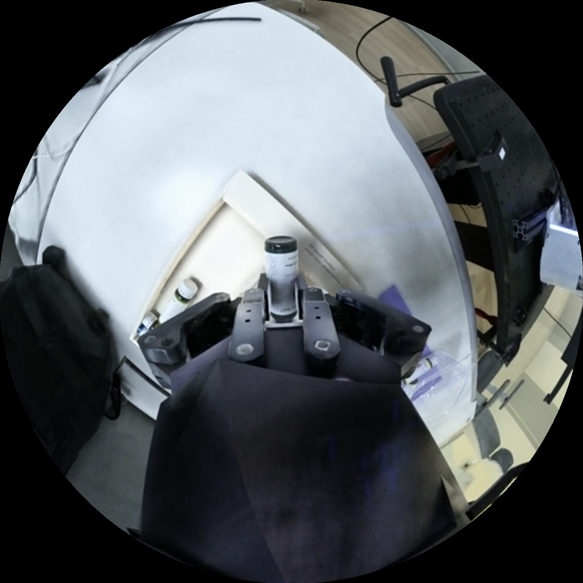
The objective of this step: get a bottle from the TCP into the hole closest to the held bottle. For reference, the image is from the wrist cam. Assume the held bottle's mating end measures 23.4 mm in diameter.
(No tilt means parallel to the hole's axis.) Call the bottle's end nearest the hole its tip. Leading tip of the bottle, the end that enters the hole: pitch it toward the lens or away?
Toward the lens

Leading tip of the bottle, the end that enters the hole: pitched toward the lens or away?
Away

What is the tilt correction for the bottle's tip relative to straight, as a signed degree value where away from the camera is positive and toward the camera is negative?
-7°
